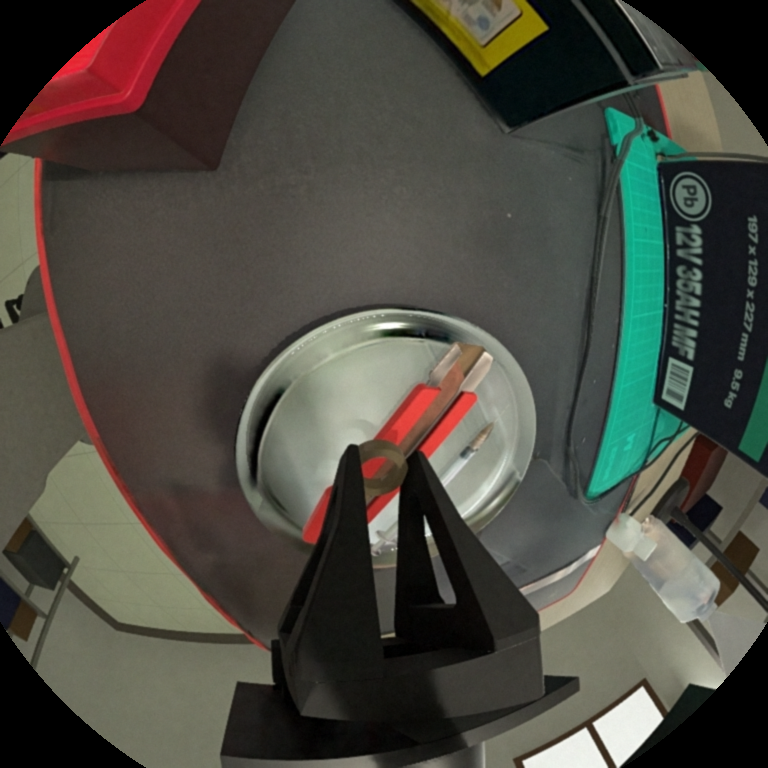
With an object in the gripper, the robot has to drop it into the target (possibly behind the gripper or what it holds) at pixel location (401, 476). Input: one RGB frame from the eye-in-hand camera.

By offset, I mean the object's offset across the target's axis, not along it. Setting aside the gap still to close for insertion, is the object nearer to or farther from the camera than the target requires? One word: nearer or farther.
nearer

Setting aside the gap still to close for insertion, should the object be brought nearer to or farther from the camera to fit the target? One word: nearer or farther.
farther
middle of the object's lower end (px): (375, 463)
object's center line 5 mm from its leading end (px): (377, 470)
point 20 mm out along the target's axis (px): (412, 504)
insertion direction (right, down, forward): [-0.20, -0.38, 0.90]
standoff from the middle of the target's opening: 12.0 mm
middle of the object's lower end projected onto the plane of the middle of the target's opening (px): (370, 446)
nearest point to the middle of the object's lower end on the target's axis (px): (407, 492)
